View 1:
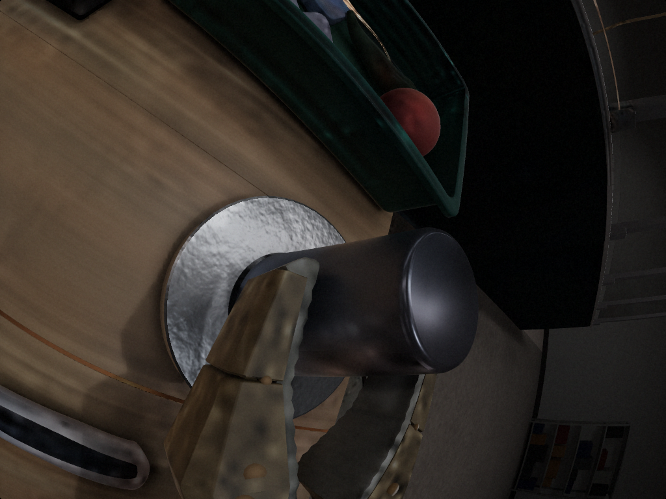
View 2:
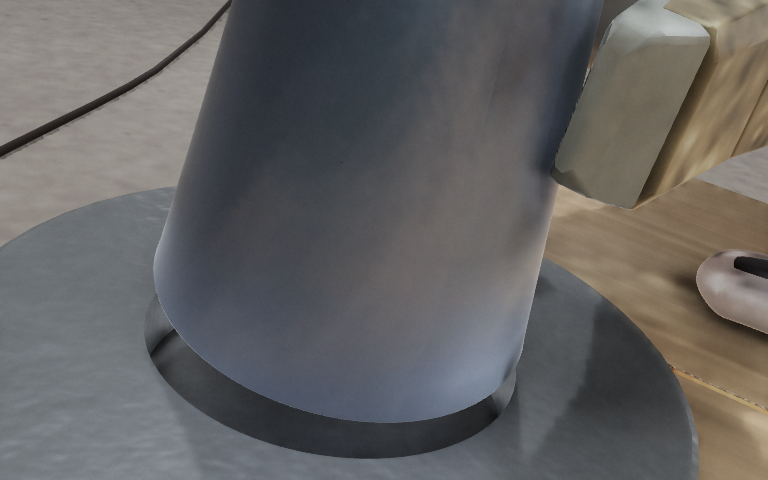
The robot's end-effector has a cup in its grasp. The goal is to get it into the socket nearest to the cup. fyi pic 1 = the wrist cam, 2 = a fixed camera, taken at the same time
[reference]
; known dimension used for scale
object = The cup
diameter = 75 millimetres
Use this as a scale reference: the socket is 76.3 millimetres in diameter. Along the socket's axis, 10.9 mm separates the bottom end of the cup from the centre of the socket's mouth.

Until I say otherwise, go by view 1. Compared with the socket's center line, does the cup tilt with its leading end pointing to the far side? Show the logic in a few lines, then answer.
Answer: If it were straight, the cup would be seen about 34° from end-on
It's seen about 29° from end-on
Its back end leans 34 - 29 = 5° to the near side, so its leading end points to the far side
Final answer: Yes
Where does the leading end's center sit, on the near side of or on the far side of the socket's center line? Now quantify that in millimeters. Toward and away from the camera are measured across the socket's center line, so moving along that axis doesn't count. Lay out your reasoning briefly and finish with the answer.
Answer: View 1: leading end at (294, 314), socket at (284, 312)
View 2: leading end at (343, 287), socket at (334, 333)
Let g be the gap along the axis, d the offset away from view 1's camera, and s the offset downward in view 1
s ≈ 0.3 mm
In view 1 it looks 5.7 mm out along the axis: 0.53 g + 0.85 d = 5.7
In view 2 it looks 9.3 mm out along the axis: 0.84 g + 0.14 d + 0.52 s = 9.3
Solving: g = 10.9 mm, d = -0.1 mm
Final answer: Near side, 0.1 mm
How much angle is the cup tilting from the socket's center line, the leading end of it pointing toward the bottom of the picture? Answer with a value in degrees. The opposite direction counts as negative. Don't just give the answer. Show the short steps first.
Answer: Leading end at (294, 314)
50 mm back along its center line: (347, 310)
If it were straight, that would be at (354, 320)
The difference has a component of 9.8 px toward the top of the picture
At about 2.15 px/mm, that's 9.8 / 2.15 = 4.6 mm
Its back end leans asin(4.6 / 50) = 5° that way, so its leading end points toward the bottom of the picture
Final answer: 5
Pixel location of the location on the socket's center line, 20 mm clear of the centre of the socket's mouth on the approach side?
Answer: (303, 314)
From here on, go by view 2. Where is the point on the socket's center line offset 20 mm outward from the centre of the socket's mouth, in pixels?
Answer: (349, 248)
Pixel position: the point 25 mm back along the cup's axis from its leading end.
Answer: (372, 182)
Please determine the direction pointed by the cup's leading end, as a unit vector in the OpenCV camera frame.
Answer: [-0.24, 0.81, 0.54]
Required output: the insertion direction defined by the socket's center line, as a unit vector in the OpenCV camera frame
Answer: [-0.17, 0.88, 0.44]
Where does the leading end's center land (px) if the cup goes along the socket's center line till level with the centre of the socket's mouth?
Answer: (335, 332)
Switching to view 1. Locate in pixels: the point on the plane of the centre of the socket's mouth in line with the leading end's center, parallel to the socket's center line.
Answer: (284, 313)
